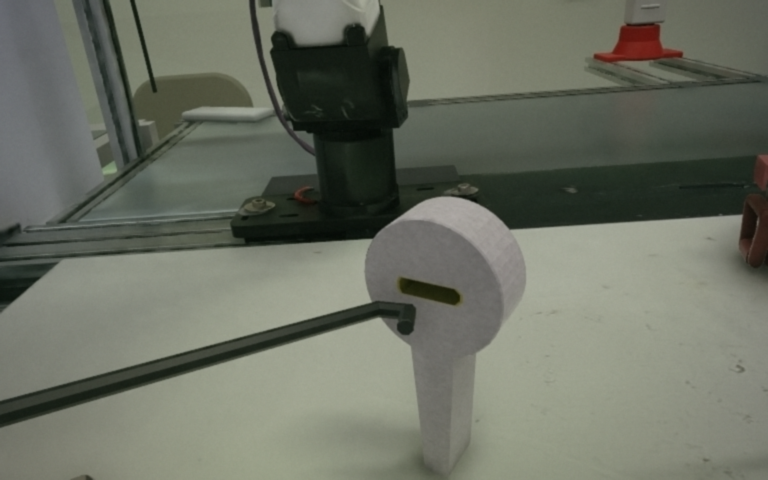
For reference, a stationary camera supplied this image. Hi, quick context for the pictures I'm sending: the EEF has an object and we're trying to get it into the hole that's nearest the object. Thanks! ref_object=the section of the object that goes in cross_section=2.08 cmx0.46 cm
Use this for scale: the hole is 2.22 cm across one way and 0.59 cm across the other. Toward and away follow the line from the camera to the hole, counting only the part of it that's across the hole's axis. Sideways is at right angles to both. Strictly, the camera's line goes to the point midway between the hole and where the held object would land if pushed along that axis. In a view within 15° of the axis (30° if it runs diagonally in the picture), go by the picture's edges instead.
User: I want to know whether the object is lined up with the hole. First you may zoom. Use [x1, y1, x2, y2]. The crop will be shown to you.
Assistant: [190, 100, 570, 480]
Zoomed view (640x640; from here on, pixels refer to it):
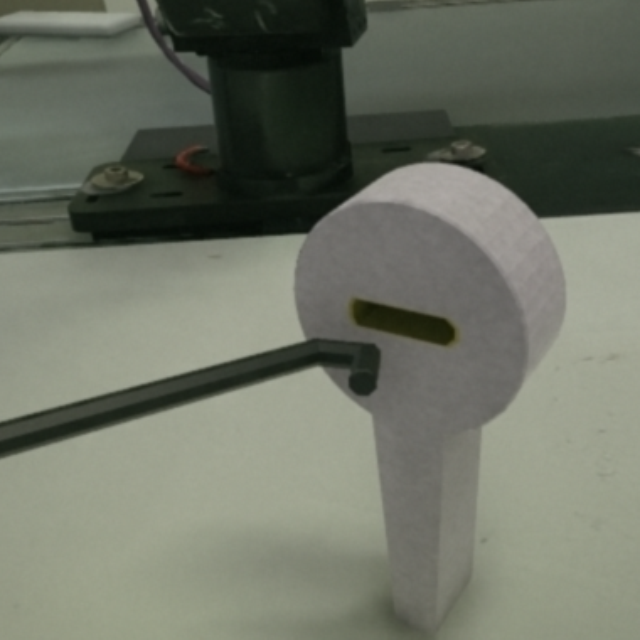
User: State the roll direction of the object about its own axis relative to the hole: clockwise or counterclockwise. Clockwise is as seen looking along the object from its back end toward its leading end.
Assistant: Counterclockwise
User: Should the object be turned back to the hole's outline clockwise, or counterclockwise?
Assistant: clockwise
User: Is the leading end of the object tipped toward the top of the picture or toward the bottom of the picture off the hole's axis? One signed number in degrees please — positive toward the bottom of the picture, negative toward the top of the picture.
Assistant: 20
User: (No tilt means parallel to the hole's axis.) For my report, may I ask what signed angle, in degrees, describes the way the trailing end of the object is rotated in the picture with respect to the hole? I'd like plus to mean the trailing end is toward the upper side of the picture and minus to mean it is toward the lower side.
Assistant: +20°
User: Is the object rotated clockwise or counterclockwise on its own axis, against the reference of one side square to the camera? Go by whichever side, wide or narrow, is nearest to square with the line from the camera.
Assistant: Clockwise
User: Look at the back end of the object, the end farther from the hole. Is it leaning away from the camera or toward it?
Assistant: Away
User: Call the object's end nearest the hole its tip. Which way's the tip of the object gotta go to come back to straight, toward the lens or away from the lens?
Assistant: Away
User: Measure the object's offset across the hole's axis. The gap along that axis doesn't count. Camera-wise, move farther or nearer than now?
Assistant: Farther
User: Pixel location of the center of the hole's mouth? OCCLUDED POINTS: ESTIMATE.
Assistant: (402, 322)
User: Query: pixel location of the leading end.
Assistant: (376, 353)
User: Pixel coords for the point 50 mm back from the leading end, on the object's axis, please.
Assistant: (132, 426)
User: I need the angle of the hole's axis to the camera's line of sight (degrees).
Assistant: 40 degrees
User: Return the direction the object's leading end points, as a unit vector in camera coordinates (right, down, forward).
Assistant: [0.74, -0.13, 0.66]
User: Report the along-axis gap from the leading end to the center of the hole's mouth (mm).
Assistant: 15.3 mm
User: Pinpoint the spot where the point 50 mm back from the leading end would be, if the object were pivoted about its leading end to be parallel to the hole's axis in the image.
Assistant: (204, 523)
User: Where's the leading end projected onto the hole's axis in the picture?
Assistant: (363, 360)
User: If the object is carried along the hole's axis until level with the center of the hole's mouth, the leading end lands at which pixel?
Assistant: (415, 316)
